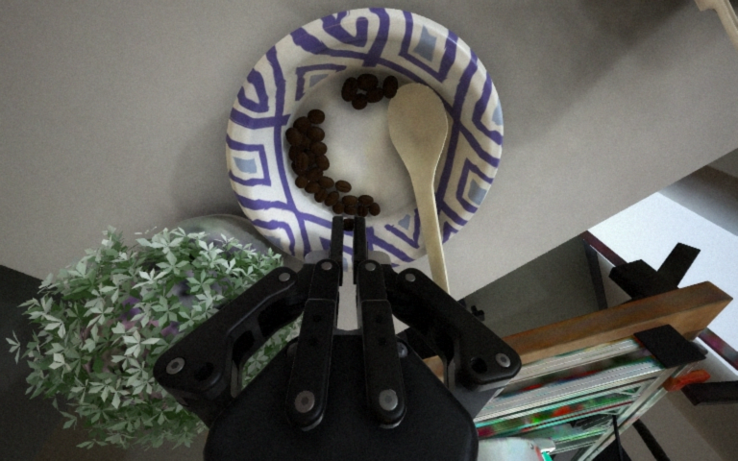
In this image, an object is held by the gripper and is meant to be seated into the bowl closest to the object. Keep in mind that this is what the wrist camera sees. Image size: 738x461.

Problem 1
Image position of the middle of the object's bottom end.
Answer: (348, 222)

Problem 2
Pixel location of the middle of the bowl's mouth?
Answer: (372, 180)

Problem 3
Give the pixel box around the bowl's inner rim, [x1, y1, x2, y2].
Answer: [245, 37, 488, 264]

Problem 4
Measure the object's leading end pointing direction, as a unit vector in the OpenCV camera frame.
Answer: [-0.13, -0.60, 0.79]

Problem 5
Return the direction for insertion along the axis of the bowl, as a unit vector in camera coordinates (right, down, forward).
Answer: [-0.13, -0.61, 0.78]

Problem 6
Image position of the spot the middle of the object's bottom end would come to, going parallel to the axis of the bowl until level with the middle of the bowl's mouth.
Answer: (348, 222)

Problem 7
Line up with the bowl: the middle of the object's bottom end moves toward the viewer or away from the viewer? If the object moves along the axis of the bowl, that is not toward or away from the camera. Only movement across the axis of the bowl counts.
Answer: Toward

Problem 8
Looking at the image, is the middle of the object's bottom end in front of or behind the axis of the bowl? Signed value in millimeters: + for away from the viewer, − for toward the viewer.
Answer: 25.1
